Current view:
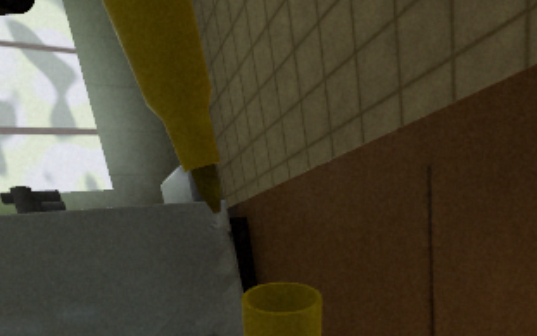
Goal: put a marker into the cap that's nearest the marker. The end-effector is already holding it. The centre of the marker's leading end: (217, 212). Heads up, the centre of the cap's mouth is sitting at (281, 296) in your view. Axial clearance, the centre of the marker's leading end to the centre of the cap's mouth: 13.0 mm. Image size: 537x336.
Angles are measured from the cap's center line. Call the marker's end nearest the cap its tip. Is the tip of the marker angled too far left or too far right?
Too far right

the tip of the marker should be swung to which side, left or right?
left

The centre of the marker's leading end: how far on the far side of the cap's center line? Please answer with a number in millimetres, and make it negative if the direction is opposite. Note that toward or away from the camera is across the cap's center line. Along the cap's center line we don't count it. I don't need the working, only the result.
1.6

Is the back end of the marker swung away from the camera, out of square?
Yes

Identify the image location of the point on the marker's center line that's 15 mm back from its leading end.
(176, 87)

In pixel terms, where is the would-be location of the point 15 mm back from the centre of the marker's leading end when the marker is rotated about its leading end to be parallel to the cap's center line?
(202, 82)

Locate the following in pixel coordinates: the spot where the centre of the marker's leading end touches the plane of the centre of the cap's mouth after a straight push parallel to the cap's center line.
(226, 295)
